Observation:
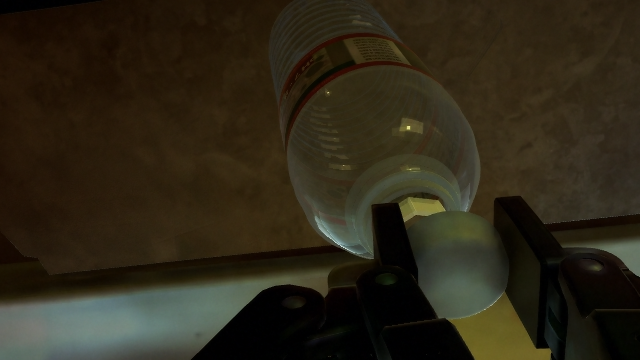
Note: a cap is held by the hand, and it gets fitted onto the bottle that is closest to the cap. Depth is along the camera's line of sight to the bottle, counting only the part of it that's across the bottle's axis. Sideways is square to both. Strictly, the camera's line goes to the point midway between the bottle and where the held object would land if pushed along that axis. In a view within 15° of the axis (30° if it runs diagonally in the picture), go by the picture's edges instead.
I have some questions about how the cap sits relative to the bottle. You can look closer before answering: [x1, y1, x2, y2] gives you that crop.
[300, 120, 510, 330]
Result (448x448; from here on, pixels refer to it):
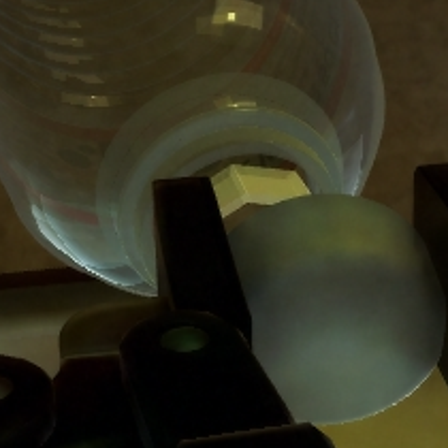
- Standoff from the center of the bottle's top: 10 mm

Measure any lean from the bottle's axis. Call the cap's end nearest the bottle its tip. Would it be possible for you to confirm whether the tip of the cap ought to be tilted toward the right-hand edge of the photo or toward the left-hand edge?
It ought to be tilted toward the left-hand edge.

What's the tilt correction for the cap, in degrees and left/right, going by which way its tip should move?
7° left
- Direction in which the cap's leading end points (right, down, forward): [-0.01, -0.52, 0.85]
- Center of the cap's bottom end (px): (315, 286)
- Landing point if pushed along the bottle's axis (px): (291, 240)
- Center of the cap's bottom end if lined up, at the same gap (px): (280, 313)
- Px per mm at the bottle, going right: 7.7
